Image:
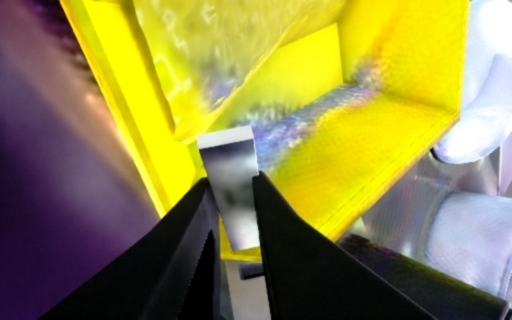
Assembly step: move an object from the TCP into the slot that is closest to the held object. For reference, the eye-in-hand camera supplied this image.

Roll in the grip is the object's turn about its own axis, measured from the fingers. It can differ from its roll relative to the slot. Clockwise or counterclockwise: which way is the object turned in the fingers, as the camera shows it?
counterclockwise

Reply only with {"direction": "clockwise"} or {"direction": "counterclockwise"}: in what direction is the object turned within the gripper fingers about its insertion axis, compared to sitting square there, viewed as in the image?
{"direction": "counterclockwise"}

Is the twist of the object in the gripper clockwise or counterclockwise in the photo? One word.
counterclockwise

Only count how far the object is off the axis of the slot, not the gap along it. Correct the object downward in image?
Yes

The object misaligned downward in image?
No

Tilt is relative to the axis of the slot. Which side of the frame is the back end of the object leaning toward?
Left

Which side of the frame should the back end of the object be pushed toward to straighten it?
Right

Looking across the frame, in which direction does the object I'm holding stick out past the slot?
To the left.

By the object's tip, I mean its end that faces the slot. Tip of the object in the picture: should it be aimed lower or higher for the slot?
higher
